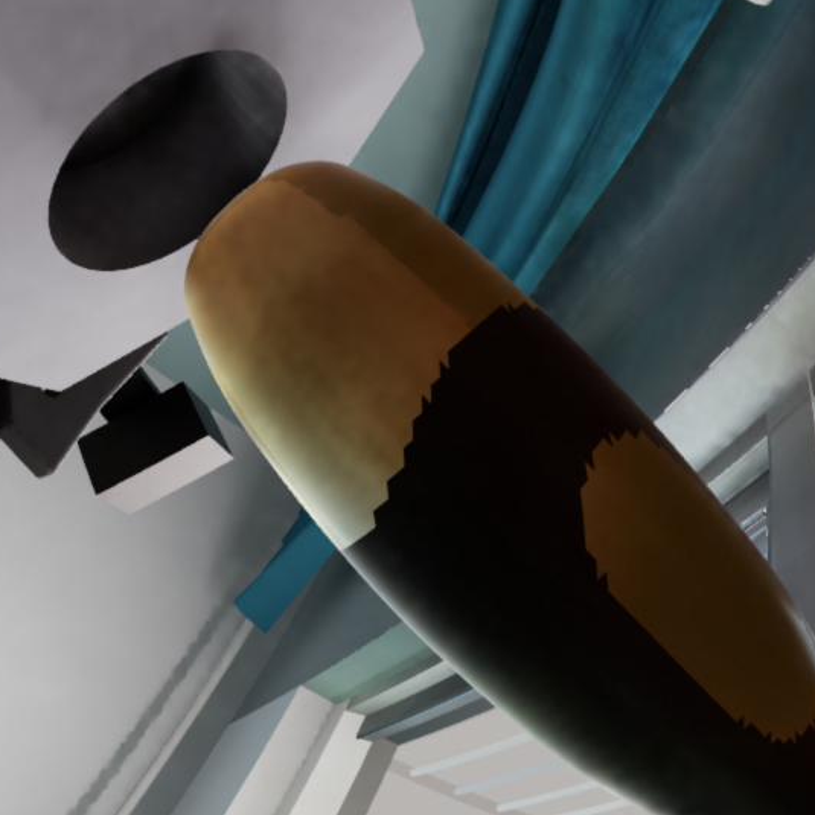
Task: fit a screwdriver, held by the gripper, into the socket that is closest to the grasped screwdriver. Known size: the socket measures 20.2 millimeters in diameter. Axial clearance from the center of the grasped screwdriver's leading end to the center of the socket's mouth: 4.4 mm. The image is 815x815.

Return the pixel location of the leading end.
(245, 213)
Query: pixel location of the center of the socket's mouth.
(175, 169)
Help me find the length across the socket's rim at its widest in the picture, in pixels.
283 px
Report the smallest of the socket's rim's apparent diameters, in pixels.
160 px
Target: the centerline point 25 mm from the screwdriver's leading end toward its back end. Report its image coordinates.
(486, 476)
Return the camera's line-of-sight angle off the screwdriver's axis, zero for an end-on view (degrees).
68.1°
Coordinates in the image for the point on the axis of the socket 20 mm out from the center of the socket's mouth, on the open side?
(361, 380)
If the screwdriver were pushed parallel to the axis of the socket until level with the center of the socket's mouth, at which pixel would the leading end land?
(211, 174)
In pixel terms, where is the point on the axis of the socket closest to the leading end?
(210, 210)
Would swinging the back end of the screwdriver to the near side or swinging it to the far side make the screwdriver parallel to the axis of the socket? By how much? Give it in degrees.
Near side, 5.8°
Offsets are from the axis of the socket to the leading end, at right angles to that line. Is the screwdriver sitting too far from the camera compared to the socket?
Yes
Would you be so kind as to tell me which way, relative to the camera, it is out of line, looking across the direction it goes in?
Away from the camera
